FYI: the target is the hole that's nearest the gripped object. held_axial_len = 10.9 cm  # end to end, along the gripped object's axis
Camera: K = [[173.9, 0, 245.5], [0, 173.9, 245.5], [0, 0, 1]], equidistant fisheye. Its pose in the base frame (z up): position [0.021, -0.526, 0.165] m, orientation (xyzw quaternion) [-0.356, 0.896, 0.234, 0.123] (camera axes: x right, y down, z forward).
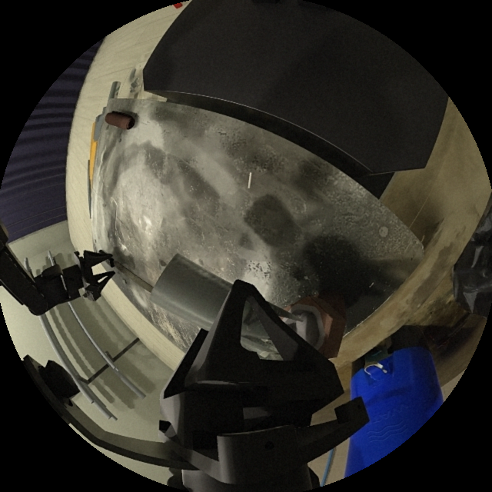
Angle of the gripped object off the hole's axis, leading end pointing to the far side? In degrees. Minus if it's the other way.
-8
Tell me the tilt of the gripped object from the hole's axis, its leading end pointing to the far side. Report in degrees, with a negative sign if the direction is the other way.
-8
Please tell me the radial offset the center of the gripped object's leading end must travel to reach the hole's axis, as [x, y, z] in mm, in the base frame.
[2.2, -2.2, -3.1]
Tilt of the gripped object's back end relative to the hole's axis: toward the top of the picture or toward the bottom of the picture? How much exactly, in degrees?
12° up
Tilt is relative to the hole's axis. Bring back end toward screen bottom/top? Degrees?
Toward screen bottom, 12°
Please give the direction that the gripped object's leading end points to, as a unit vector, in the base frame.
[-0.94, -0.07, -0.34]
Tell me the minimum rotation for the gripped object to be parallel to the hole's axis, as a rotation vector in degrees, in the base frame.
[2, -14, -2]
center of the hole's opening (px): (299, 332)
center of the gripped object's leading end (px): (289, 336)
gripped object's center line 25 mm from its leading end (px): (265, 327)
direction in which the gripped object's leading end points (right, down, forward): [0.84, 0.50, 0.21]
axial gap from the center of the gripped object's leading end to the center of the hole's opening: 11.9 mm
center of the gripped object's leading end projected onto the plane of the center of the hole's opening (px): (298, 336)
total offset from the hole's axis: 4.4 mm
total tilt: 15°
